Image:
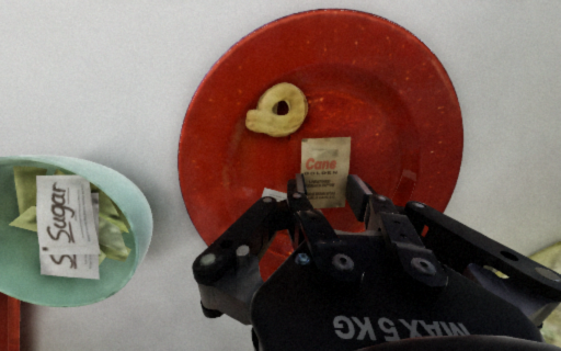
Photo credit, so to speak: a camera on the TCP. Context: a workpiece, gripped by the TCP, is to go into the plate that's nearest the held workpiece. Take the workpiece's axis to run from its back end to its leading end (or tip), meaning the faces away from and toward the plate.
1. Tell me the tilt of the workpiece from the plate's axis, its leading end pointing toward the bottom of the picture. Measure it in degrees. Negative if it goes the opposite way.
+2
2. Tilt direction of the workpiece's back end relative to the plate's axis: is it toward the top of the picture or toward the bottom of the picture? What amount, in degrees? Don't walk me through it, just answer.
Up, 2 deg
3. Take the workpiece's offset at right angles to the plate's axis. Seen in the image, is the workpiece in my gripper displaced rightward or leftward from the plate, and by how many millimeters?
Leftward, 5.4 mm
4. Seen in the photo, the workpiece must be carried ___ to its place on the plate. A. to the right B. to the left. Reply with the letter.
A
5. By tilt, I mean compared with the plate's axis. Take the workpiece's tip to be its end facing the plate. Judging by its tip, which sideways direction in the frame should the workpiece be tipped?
Left
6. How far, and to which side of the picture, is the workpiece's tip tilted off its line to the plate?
8° to the right
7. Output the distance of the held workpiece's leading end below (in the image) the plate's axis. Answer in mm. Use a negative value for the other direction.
-8.7
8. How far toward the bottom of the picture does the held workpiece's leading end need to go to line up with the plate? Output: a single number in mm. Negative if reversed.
+8.7
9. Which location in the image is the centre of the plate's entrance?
(325, 180)
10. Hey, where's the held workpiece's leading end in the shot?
(324, 174)
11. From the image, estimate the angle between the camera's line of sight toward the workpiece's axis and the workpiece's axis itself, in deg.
16 deg
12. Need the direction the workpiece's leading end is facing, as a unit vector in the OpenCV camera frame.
[0.06, -0.23, 0.97]
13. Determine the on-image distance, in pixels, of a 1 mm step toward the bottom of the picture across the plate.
1.0
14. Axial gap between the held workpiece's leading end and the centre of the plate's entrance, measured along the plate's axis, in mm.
9.5 mm
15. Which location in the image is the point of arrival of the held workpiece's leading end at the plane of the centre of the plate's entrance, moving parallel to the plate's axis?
(320, 171)
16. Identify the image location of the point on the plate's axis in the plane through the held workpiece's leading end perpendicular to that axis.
(329, 183)
